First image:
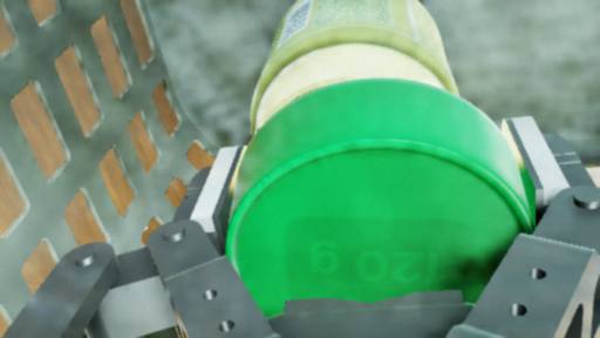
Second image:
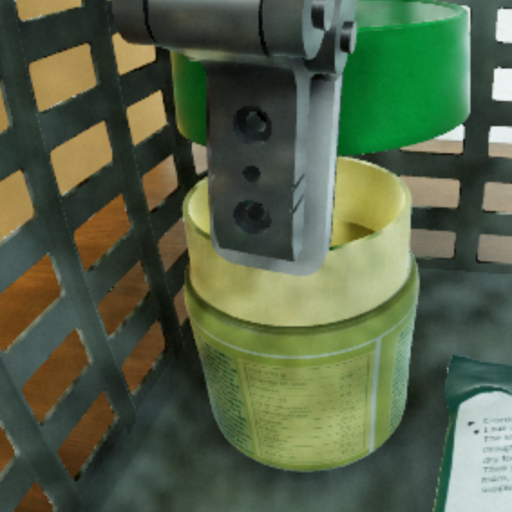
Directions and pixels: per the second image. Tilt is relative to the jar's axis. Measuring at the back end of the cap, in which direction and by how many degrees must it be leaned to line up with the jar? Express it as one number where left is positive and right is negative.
-1.6°
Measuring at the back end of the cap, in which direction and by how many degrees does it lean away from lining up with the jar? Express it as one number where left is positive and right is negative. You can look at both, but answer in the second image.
+1.6°
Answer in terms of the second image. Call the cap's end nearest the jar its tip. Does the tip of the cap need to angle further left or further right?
Further left
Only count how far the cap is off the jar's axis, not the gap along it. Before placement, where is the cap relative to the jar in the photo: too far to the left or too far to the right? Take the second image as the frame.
It's too far to the right.
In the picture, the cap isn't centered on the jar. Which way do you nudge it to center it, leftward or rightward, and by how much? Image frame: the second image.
Leftward, 7.5 mm
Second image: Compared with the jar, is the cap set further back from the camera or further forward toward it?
Further forward
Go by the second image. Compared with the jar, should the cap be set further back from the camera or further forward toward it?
Further back
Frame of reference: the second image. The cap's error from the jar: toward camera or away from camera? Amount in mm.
Toward camera, 9.2 mm.
